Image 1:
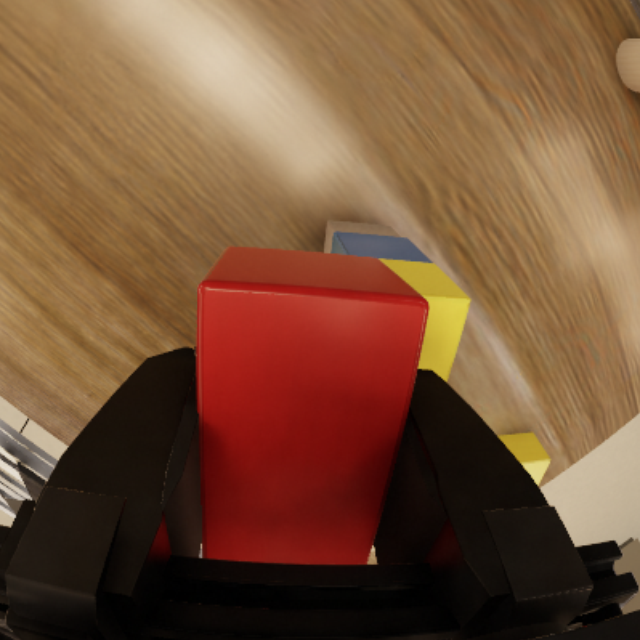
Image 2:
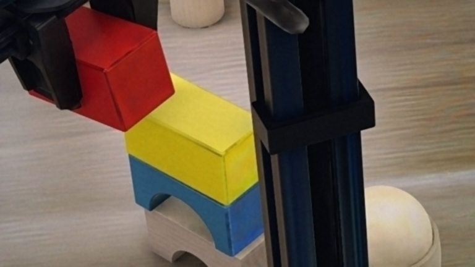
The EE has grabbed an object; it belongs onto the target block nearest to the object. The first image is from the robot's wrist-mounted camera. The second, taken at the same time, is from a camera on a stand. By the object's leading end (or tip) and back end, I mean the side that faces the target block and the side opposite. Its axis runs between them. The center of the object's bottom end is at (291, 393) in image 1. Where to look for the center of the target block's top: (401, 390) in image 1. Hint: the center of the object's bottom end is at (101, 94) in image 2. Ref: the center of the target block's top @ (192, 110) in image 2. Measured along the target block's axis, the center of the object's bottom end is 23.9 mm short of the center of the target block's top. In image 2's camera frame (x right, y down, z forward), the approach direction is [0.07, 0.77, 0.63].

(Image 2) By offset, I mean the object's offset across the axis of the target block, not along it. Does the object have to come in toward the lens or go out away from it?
out
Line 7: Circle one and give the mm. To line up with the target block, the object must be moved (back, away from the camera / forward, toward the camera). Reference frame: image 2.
Back, away from the camera, 11.2 mm
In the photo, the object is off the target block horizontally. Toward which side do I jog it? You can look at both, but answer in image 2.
The right side
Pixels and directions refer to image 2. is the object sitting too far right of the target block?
no
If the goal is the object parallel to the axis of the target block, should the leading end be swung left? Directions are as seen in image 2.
yes
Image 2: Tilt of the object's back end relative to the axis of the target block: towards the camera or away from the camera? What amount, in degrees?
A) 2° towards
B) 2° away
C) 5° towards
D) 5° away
D
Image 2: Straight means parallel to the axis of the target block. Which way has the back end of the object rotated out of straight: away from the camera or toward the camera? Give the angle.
Away from the camera, 5°
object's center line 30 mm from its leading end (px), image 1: (296, 481)
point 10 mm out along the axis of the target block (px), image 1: (410, 411)
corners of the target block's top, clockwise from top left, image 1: (369, 291), (473, 299), (422, 462), (337, 464)
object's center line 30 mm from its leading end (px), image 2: (82, 34)
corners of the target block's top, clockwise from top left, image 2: (118, 101), (165, 67), (269, 119), (221, 156)
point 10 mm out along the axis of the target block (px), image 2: (190, 92)
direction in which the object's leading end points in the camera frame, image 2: [0.22, 0.79, 0.57]
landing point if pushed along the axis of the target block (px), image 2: (108, 138)
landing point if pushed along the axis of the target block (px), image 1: (284, 338)
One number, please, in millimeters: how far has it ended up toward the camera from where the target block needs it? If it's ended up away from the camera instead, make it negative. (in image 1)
+28.4 mm
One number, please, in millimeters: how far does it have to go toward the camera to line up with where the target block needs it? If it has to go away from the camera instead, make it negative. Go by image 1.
-28.4 mm
